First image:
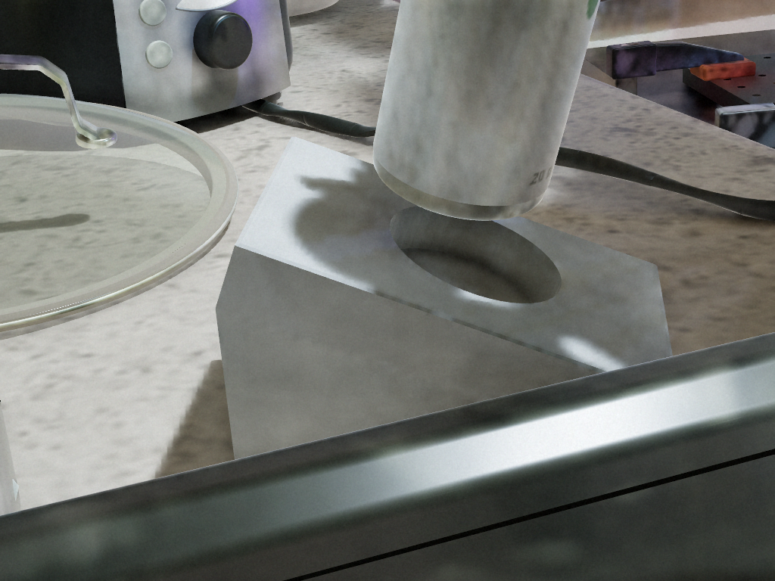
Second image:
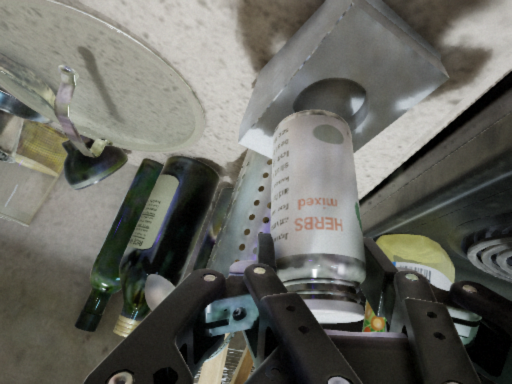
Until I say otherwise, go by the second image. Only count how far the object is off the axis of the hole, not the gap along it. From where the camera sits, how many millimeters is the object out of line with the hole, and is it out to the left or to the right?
12.7 mm, to the left
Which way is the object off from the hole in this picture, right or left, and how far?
Left, 12.7 mm
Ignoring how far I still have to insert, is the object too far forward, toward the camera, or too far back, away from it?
It's too far back.
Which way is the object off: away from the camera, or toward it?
away
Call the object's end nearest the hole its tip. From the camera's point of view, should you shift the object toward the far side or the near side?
The near side
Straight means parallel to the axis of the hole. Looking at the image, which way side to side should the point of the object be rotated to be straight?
Left
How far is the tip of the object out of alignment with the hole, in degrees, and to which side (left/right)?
2 degrees, right
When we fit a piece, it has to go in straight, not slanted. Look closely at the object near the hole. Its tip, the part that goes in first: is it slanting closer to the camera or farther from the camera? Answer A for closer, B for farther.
A
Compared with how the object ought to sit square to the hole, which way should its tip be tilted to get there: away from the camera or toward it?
Away from the camera
